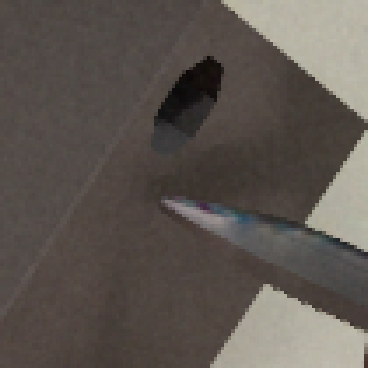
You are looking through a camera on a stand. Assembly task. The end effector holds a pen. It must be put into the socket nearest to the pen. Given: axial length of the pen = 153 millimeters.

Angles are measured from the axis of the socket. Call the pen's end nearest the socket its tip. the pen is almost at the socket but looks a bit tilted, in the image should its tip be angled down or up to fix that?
its tip should be angled up.
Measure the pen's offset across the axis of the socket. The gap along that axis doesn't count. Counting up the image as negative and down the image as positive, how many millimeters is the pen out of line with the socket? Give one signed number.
+9.4 mm
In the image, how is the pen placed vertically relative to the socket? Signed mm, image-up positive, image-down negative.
-9.4 mm
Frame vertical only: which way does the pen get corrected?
Toward the top
